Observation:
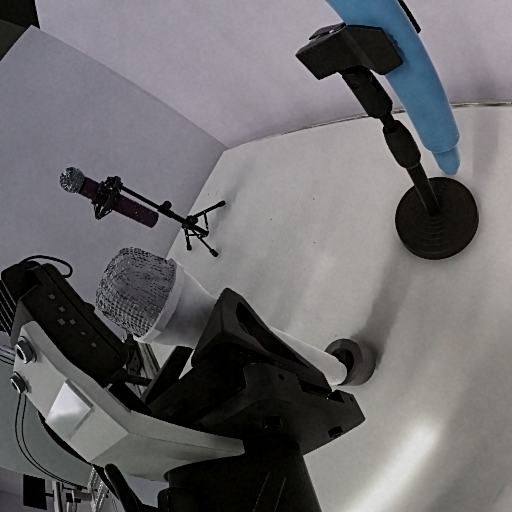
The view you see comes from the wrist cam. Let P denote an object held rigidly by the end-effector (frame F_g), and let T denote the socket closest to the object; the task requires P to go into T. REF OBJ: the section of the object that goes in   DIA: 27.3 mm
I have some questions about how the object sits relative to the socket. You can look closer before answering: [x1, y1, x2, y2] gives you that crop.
[300, 310, 400, 410]
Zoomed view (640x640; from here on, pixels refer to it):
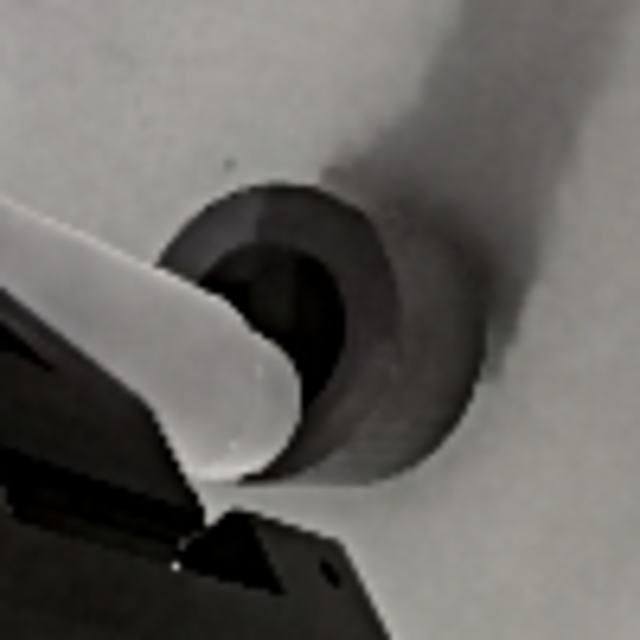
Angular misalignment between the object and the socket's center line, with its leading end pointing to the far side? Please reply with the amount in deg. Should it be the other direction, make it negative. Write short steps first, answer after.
Leading end at (238, 407)
30 mm back along its center line: (146, 377)
If it were straight, that would be at (142, 395)
The difference has a component of 0.3 px to the far side
At about 5.52 px/mm, that's 0.3 / 5.52 = 0.1 mm
Its tail end leans asin(0.1 / 30) = 0° that way
=> 0
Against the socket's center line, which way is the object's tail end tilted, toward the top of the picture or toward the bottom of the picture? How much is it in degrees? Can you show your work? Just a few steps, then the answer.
Leading end at (238, 407)
30 mm back along its center line: (146, 377)
If it were straight, that would be at (142, 395)
The difference has a component of 18.5 px toward the top of the picture
At about 6.51 px/mm, that's 18.5 / 6.51 = 2.8 mm
Its tail end leans asin(2.8 / 30) = 5° that way, so its leading end points toward the bottom of the picture
=> Up, 5°
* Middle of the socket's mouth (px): (261, 332)
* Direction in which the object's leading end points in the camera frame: [0.69, 0.48, 0.54]
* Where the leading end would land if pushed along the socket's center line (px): (251, 408)
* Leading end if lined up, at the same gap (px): (249, 329)
